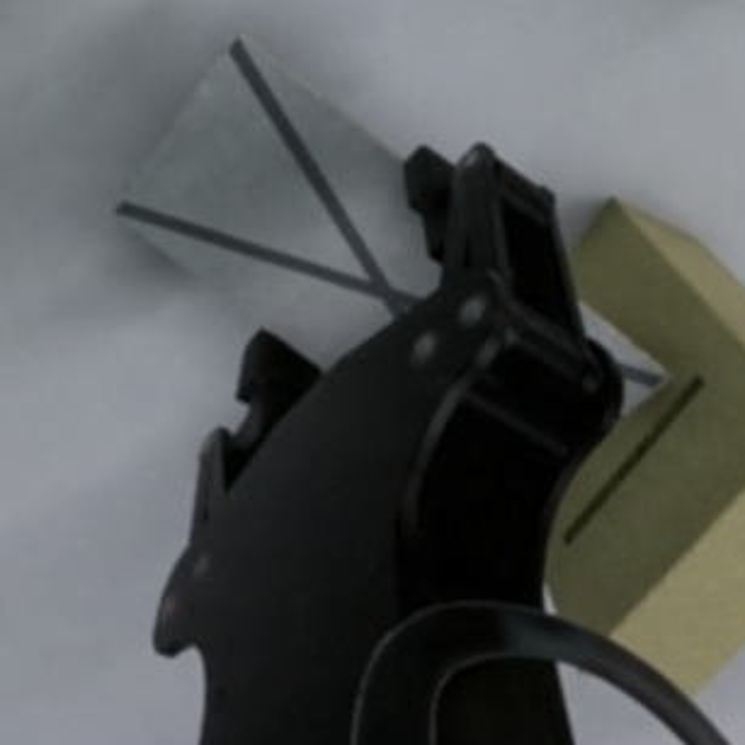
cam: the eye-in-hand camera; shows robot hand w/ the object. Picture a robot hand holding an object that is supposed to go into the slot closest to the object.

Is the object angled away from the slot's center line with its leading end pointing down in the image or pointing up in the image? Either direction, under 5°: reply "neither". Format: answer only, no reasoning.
down
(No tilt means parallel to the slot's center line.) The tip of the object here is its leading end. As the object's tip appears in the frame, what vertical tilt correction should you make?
Tip tilted up
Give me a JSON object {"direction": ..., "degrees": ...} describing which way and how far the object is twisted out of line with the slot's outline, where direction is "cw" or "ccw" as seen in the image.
{"direction": "cw", "degrees": 5}
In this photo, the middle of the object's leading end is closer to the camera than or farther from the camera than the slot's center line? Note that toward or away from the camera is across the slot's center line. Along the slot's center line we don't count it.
farther
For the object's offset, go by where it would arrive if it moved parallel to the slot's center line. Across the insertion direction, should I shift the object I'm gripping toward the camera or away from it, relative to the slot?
I should shift it toward the camera.
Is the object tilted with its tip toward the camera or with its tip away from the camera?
It's tilted 9° with its tip toward the camera.
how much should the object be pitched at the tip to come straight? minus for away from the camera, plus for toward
-9°
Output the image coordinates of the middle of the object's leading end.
(587, 444)
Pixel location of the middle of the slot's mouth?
(629, 463)
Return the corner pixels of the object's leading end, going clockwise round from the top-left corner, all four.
(511, 504), (670, 371), (673, 377), (511, 511)
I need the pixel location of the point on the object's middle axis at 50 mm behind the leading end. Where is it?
(430, 324)
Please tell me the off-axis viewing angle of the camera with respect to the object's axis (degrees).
61°
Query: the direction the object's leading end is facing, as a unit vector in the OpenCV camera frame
[0.78, 0.61, 0.12]
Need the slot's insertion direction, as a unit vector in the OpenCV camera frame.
[0.86, 0.38, 0.34]
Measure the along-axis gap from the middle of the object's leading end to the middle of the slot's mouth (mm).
9.8 mm
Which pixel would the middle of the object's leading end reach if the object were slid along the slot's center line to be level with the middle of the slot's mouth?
(617, 455)
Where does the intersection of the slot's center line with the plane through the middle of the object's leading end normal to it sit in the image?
(598, 453)
